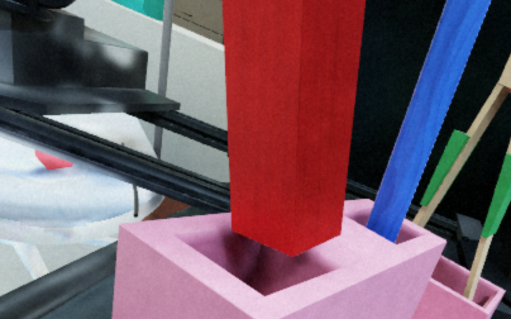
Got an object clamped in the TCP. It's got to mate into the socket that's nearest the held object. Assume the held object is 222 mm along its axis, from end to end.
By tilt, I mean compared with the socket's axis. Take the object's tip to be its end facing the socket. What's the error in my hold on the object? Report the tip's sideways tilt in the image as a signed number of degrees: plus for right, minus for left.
11°

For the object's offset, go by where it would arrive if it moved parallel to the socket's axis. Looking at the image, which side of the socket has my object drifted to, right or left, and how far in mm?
Right, 3.4 mm

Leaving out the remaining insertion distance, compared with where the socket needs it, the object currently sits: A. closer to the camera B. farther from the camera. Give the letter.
B
